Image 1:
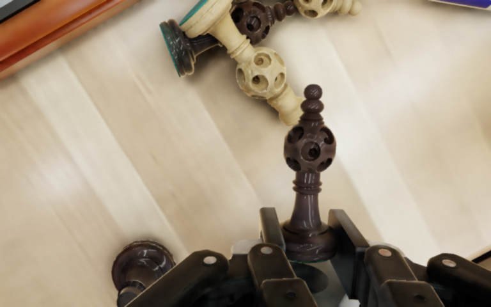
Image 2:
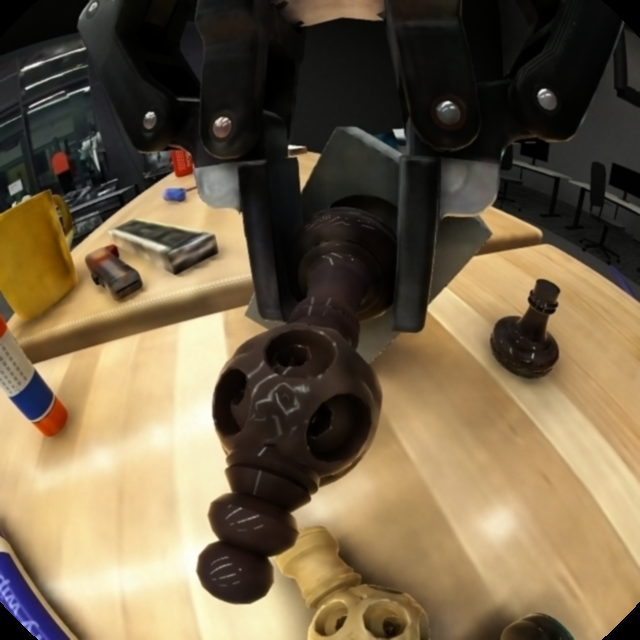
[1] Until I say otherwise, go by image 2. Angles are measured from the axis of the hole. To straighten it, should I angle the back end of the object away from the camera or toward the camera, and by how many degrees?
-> Away from the camera, 1.7 degrees
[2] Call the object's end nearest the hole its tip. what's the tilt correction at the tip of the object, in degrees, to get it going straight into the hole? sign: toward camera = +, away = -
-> +1.7°
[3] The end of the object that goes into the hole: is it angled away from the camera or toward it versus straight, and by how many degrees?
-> Away from the camera, 1.7°
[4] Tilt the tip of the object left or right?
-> Right
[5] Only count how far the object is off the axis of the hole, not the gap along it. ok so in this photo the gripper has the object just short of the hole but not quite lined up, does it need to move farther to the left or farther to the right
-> farther to the right
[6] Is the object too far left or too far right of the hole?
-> left
